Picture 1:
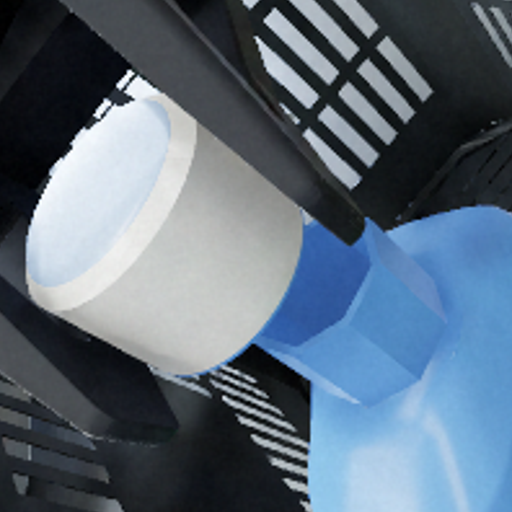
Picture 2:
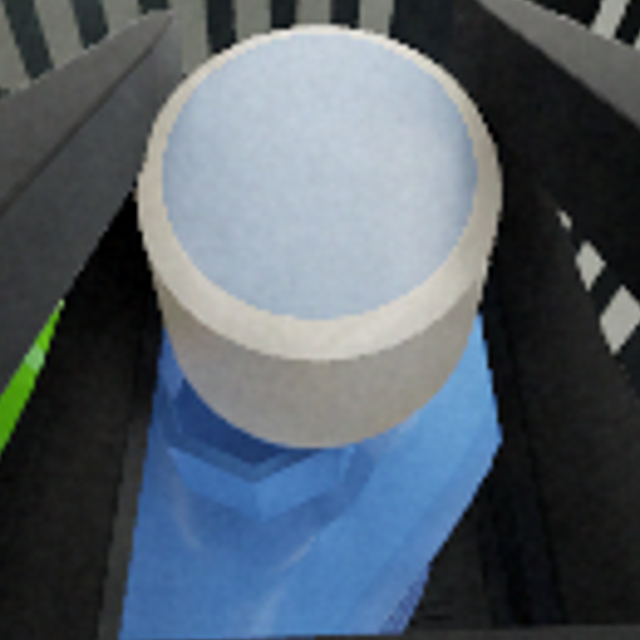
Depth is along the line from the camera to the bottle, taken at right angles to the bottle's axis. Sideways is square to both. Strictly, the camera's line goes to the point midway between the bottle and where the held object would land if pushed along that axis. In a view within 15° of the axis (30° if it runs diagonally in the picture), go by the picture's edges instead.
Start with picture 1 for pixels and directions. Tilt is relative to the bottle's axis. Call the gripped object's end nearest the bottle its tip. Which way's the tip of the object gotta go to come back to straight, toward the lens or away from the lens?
Toward

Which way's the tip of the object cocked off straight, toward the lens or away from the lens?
Away

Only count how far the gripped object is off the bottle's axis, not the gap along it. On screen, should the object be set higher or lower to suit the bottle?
higher

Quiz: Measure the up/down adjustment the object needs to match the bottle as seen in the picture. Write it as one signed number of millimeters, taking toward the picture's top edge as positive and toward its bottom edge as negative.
+6.8 mm
